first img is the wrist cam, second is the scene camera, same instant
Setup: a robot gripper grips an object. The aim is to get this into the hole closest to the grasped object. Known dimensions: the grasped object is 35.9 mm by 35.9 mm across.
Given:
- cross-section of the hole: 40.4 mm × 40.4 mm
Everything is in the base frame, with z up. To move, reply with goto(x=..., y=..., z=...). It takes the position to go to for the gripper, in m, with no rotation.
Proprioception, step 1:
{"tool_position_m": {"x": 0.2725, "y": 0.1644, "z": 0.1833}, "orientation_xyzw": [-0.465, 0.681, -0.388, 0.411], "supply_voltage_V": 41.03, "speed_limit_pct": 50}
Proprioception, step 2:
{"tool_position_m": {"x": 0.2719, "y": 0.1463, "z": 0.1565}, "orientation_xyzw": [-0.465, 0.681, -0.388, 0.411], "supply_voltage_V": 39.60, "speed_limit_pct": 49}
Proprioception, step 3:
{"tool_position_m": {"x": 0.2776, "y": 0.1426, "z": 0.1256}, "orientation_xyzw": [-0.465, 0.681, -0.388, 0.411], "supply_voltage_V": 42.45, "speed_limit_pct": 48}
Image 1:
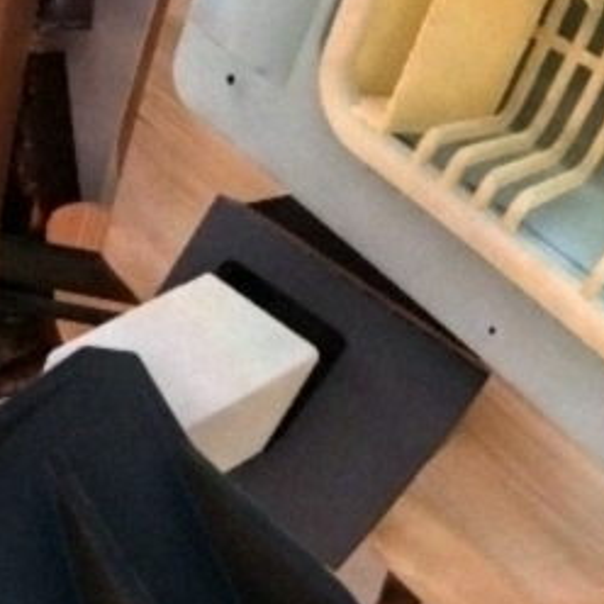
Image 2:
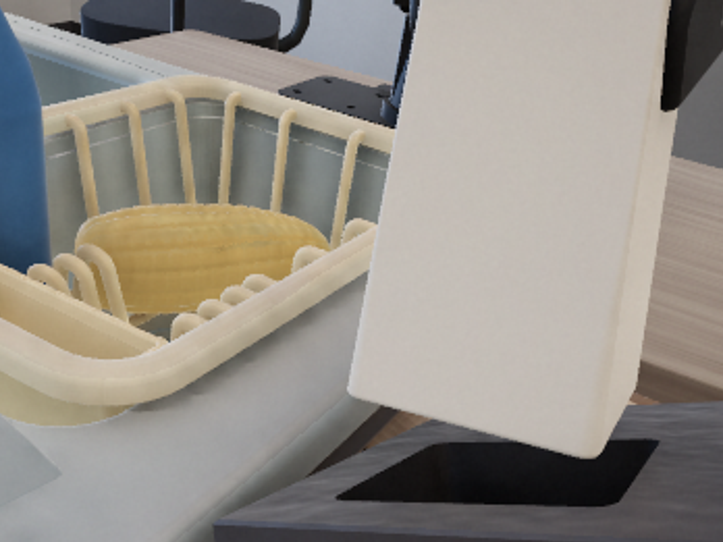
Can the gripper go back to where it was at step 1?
goto(x=0.2725, y=0.1644, z=0.1833)

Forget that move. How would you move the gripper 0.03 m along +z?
goto(x=0.2776, y=0.1426, z=0.1556)
